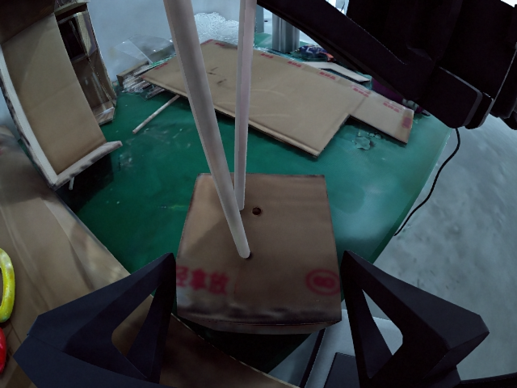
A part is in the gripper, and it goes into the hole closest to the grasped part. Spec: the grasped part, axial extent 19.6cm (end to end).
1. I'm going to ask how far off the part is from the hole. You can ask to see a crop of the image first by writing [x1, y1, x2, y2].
[180, 140, 280, 240]
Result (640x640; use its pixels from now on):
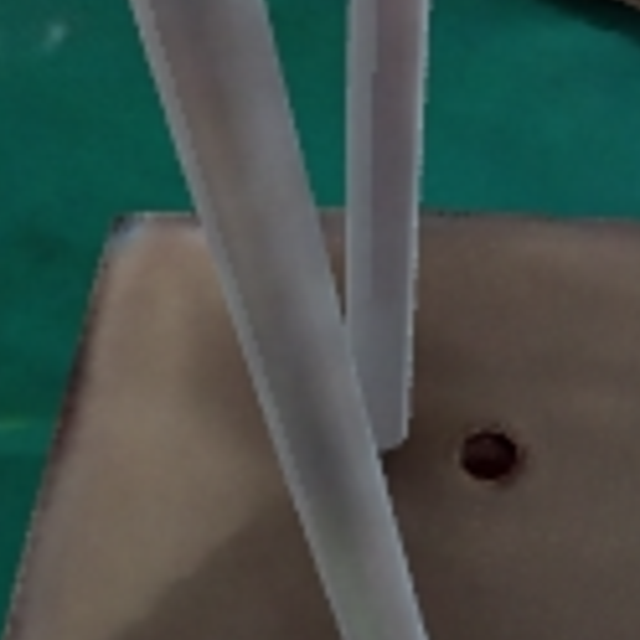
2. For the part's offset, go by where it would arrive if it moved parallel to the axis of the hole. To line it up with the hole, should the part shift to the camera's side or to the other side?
the camera's side
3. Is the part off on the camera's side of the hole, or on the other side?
the other side
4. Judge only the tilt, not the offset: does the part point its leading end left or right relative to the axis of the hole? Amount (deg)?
Left, 6°
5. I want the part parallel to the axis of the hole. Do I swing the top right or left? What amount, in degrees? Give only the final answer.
Left, 6°
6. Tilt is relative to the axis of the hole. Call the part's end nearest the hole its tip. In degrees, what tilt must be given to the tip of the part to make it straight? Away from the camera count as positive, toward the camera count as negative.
+2°
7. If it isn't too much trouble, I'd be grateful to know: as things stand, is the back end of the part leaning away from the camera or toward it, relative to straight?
Away
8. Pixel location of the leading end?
(376, 433)
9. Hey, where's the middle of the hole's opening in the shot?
(487, 455)
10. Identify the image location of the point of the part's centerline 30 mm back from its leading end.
(385, 127)
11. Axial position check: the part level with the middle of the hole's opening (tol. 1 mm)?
Yes
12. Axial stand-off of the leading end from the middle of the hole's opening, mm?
1 mm
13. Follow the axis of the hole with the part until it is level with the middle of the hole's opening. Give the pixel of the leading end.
(377, 438)
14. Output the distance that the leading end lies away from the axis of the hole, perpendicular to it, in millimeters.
9 mm
